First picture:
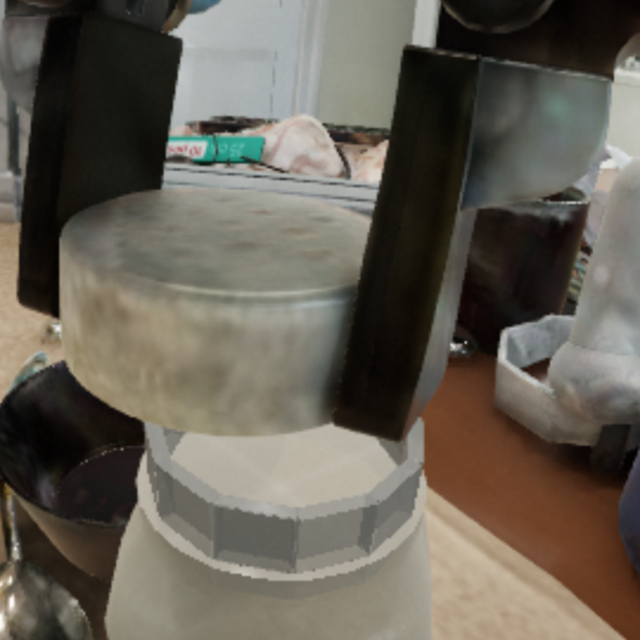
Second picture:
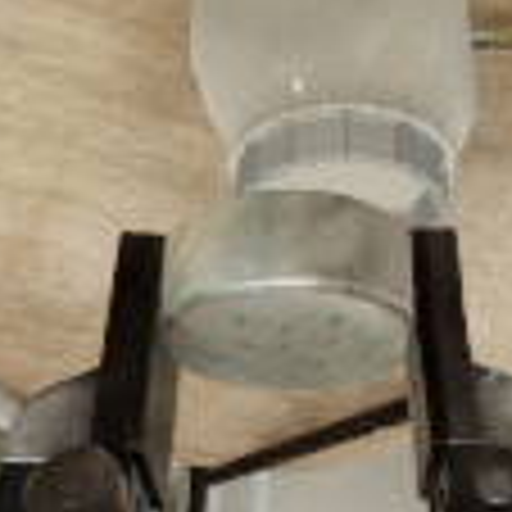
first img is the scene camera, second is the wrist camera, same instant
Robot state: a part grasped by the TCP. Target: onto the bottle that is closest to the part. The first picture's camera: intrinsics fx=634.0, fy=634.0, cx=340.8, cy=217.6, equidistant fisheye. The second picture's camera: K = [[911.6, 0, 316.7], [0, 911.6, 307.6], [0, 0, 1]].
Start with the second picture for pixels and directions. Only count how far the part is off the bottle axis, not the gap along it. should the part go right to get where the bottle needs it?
yes
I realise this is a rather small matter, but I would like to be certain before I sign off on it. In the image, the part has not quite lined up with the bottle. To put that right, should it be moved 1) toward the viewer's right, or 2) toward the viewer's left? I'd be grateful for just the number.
1
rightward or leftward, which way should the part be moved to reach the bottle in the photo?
rightward
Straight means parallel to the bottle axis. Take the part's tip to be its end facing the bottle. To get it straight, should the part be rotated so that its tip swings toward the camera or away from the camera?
Toward the camera
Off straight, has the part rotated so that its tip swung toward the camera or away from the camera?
Away from the camera
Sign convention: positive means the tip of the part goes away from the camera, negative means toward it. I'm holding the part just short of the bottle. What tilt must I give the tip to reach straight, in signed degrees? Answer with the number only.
-2
